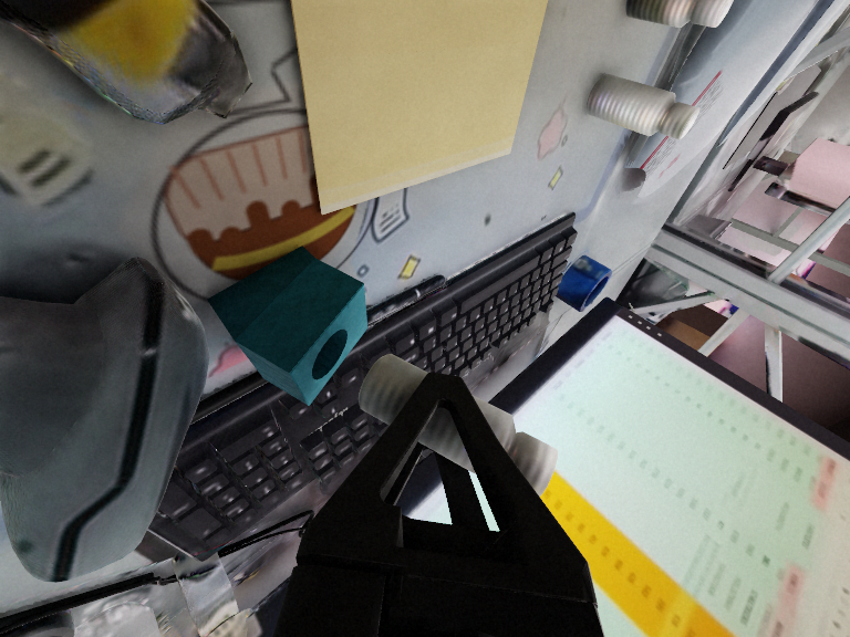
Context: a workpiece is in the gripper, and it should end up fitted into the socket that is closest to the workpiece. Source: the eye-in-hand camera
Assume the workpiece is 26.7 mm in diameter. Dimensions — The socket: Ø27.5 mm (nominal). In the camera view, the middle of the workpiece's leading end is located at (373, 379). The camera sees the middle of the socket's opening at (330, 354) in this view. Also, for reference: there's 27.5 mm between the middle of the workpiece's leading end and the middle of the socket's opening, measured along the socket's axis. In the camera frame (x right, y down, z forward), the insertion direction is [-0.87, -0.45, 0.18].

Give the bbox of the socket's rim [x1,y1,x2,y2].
[312, 329, 347, 379]

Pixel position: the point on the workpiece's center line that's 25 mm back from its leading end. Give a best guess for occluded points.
(423, 406)

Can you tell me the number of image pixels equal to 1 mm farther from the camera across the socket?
0.7

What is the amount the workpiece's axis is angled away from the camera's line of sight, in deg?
72.5

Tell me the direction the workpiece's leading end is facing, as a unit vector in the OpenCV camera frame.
[-0.88, -0.41, 0.25]

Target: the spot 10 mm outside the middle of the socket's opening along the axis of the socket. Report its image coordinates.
(347, 364)

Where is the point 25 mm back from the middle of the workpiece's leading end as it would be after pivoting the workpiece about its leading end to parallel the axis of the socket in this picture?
(423, 407)

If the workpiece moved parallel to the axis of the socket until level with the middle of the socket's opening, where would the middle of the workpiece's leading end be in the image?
(321, 350)

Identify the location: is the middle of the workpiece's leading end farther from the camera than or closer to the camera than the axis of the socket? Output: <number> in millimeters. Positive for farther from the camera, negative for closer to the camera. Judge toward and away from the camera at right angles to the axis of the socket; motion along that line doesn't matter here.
-12.2

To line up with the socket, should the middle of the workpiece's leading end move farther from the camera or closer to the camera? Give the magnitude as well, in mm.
12.2 mm farther

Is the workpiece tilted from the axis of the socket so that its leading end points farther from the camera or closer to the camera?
farther

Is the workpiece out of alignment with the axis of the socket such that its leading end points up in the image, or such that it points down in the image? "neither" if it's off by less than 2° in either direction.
neither

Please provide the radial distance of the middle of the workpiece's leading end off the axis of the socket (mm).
12.2
